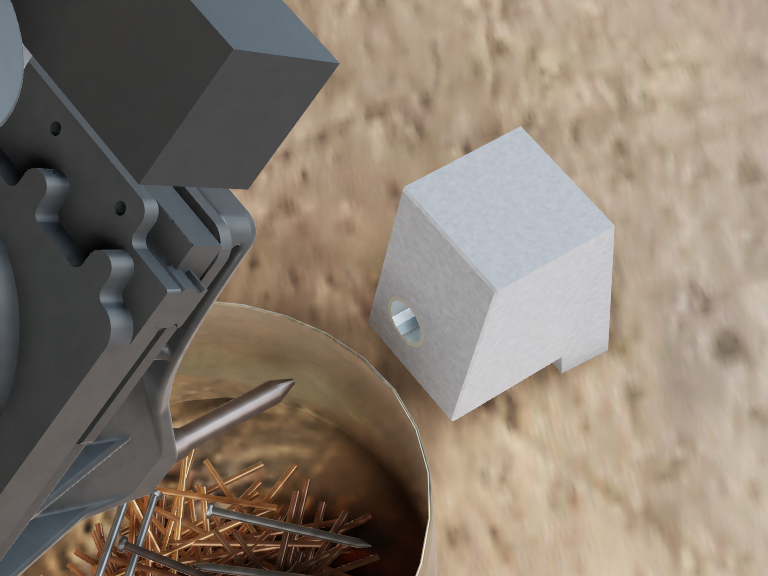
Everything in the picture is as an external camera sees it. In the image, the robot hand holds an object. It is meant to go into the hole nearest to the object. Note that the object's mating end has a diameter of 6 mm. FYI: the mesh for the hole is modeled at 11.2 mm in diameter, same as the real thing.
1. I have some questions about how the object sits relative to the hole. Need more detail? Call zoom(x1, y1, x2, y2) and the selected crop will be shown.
zoom(180, 190, 480, 490)
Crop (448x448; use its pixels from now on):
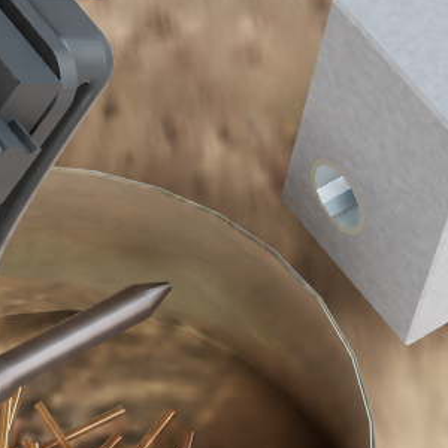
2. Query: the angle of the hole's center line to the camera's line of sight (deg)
63
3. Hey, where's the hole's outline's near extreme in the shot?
[351, 189]
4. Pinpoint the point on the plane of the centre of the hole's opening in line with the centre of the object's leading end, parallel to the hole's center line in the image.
[312, 205]
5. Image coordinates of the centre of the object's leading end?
[168, 285]
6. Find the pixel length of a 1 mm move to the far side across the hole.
2.9
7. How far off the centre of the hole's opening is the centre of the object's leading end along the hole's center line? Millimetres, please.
29 mm
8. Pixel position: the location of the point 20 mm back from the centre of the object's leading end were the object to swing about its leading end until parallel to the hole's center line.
[64, 344]
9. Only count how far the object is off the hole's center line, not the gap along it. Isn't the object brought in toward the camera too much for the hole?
No
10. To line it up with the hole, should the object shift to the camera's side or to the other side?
the camera's side
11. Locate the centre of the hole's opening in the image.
[337, 197]
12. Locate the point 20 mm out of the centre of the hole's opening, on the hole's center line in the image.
[236, 253]
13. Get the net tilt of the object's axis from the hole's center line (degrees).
1
